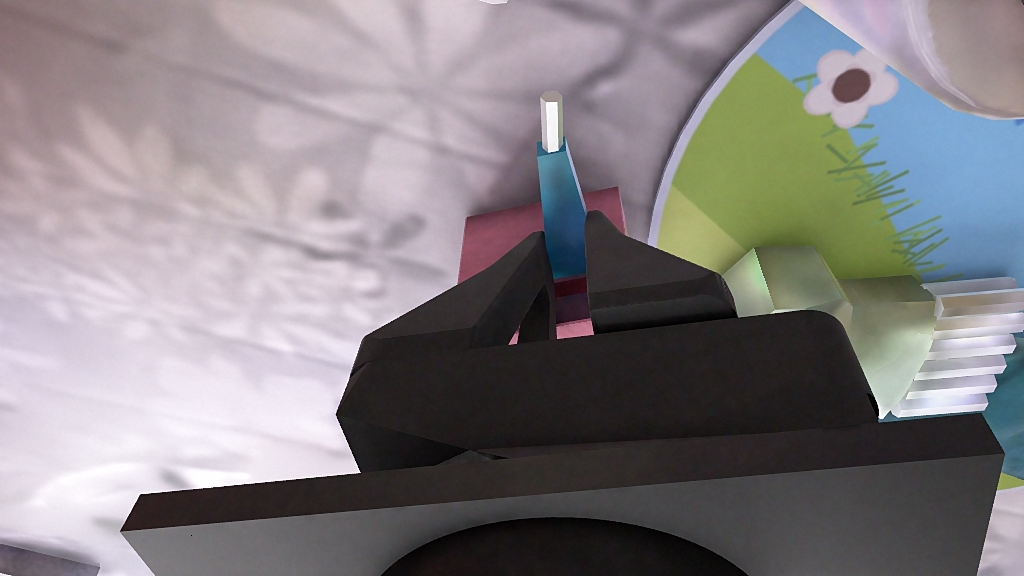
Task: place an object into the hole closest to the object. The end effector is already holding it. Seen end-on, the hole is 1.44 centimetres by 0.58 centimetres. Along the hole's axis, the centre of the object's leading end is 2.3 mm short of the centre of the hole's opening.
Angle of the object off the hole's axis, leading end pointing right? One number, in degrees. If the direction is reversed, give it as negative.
-3

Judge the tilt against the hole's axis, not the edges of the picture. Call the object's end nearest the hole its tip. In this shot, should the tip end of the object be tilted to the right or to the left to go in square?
It should be tilted to the right.

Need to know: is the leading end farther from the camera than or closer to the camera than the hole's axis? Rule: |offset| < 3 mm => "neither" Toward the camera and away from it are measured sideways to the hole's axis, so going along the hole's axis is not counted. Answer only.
farther

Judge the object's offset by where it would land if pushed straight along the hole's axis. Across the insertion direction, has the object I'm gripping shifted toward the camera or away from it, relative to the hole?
It has shifted away from the camera.

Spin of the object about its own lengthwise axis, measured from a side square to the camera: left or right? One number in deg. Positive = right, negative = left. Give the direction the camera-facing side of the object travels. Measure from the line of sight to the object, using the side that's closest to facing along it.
-5

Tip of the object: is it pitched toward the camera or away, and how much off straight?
Away, 10°

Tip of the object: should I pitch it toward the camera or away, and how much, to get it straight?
Toward, 10°

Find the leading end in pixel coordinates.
[575, 269]

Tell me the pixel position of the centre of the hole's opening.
[578, 285]

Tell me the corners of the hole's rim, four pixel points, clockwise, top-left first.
[550, 283], [606, 273], [608, 288], [550, 298]

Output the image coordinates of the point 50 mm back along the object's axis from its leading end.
[546, 106]

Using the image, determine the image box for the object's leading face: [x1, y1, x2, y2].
[548, 259, 602, 279]

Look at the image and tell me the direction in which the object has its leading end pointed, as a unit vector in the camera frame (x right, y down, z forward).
[0.18, 0.65, 0.74]

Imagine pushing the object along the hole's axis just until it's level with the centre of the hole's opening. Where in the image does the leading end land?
[577, 276]
